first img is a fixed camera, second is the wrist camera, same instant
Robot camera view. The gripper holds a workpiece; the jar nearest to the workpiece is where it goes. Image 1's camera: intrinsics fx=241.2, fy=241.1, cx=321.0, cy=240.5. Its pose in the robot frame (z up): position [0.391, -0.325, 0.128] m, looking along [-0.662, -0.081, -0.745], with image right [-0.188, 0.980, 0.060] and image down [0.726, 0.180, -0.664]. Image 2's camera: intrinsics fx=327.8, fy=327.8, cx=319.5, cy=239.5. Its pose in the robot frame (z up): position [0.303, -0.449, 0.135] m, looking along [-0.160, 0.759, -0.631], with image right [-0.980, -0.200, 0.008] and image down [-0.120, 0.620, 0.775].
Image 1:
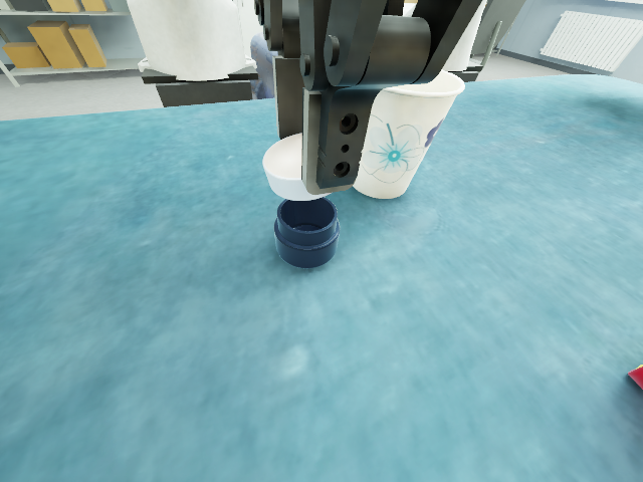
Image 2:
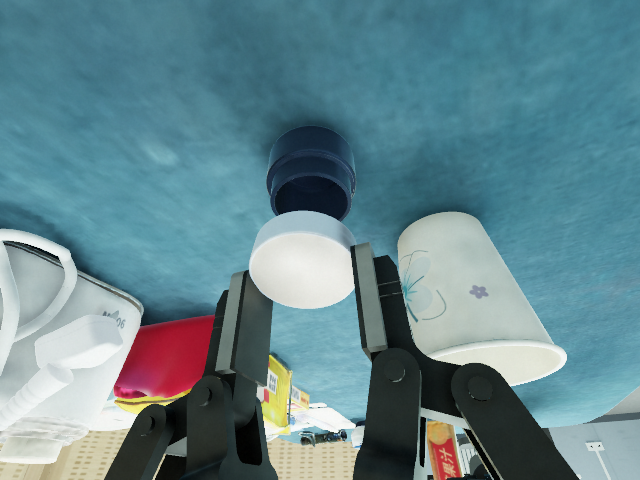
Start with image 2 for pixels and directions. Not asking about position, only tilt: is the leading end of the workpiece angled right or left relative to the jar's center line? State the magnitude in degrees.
Right, 3°

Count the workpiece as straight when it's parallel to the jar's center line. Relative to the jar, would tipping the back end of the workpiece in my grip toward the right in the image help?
Yes

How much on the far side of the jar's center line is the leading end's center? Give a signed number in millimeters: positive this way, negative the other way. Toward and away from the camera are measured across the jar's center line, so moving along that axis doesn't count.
0.0

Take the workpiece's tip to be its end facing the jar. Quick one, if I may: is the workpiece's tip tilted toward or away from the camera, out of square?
Away

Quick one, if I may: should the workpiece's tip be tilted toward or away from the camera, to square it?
Toward
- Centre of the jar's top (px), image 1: (307,211)
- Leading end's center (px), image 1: (308,174)
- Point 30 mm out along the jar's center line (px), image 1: (308,166)
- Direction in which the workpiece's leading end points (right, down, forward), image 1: [0.12, 0.62, 0.77]
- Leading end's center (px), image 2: (306,252)
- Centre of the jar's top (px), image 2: (311,204)
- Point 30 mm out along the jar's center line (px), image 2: (310,259)
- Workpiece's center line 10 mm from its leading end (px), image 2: (304,270)
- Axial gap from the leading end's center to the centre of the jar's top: 26.6 mm
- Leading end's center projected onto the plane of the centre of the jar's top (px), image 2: (307,204)
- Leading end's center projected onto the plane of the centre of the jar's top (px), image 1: (307,213)

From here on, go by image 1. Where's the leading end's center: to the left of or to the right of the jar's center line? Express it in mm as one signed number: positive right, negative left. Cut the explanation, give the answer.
-0.1
